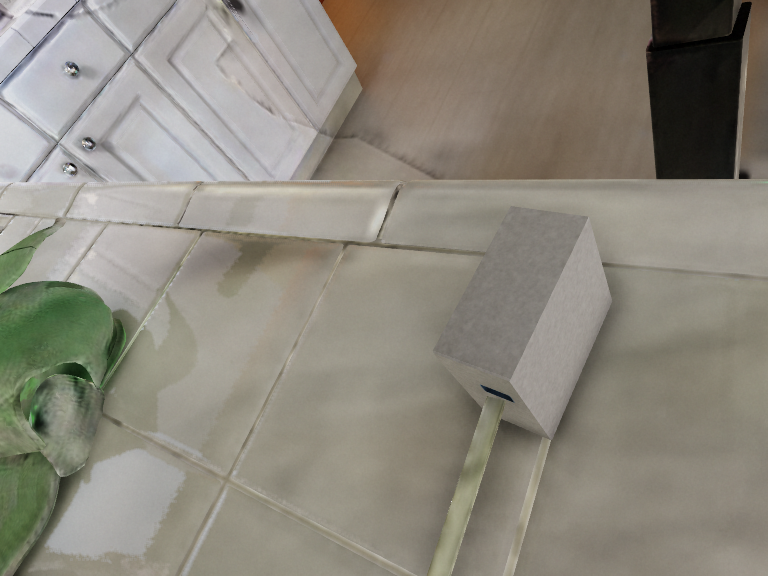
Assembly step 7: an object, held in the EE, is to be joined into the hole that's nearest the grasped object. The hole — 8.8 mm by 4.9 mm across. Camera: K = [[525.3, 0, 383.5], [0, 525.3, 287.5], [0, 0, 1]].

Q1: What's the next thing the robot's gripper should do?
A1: Swing the object's back end 7 degrees left and 6 degrees away from the camera, pivoting on its leading end. Twist it 4 degrees counterclockwise, as seen from its back end. Then push it straight in.

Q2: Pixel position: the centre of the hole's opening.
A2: (497, 393)

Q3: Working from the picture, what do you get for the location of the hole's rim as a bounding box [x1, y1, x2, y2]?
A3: [479, 384, 514, 402]

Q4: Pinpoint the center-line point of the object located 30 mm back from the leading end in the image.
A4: (459, 513)

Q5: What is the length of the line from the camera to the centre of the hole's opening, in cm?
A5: 14.5 cm

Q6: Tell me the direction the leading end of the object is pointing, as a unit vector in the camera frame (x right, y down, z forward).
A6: [0.39, -0.82, 0.41]

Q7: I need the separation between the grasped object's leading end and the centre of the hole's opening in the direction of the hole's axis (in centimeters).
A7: 0.14 cm

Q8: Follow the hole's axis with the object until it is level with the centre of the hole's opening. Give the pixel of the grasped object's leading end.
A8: (498, 394)

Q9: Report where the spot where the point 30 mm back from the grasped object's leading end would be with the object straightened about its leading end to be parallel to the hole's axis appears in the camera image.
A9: (444, 506)

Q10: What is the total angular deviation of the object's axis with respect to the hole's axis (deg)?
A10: 9 degrees
